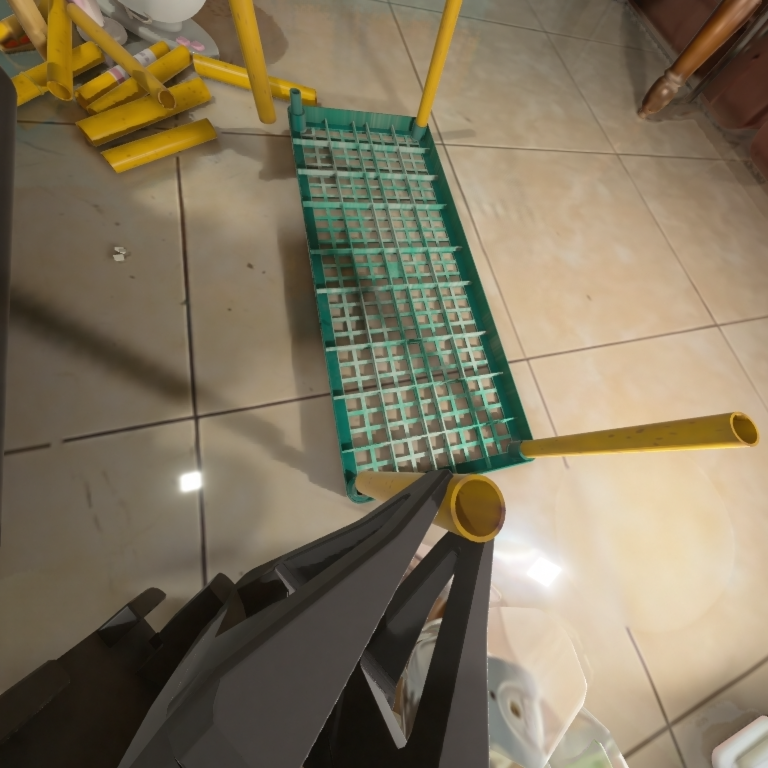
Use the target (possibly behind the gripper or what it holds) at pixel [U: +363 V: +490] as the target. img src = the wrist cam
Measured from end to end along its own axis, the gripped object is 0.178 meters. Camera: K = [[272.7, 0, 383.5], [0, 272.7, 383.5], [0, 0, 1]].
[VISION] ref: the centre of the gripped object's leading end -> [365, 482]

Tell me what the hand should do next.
Swing the gripped object's tail end 4° left, pivoting on its leading end. Move the gripped object 1.9 mm left and 7.3 mm toward the bottom of the picture. Then guide it straight on.
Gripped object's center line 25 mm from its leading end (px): [371, 483]
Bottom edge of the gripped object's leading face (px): [365, 493]
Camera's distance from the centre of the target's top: 26.9 cm
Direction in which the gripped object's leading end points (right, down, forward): [-0.26, 0.29, 0.92]
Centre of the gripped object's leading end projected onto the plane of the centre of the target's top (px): [365, 482]
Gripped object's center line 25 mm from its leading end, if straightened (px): [369, 483]
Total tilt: 4°
